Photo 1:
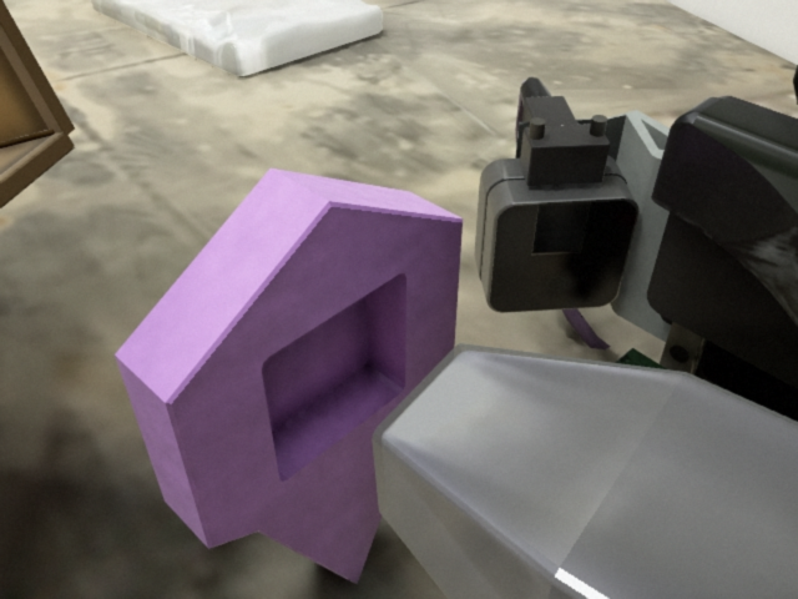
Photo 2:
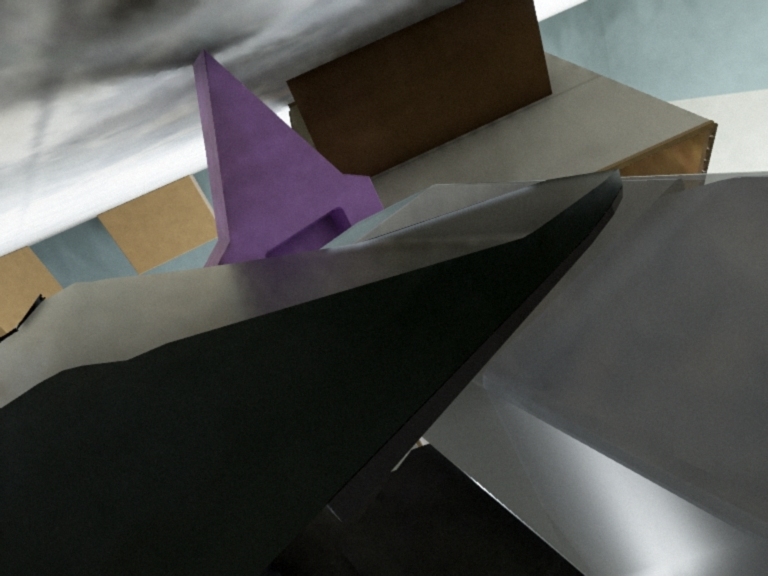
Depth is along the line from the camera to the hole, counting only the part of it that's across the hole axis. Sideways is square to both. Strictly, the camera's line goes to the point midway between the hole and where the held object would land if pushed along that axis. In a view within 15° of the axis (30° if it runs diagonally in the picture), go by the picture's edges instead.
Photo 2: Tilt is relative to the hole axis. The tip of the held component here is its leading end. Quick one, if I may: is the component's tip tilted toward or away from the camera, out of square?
Away
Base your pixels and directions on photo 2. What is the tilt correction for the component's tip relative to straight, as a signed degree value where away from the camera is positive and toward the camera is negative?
-4.4°
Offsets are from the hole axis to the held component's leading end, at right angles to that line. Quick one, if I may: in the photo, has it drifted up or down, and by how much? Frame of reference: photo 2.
Down, 0.7 mm
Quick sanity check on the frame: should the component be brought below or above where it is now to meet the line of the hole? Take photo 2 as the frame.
Above
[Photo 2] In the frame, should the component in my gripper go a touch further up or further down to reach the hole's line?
up
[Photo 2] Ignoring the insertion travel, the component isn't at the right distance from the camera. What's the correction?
Move it farther from the camera.
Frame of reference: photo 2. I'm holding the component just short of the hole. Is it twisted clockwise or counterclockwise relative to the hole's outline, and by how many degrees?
Counterclockwise, 2.9 degrees.
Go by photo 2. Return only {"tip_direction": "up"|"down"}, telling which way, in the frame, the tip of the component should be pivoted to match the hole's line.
{"tip_direction": "down"}
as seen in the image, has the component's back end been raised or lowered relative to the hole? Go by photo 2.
it's been lowered.
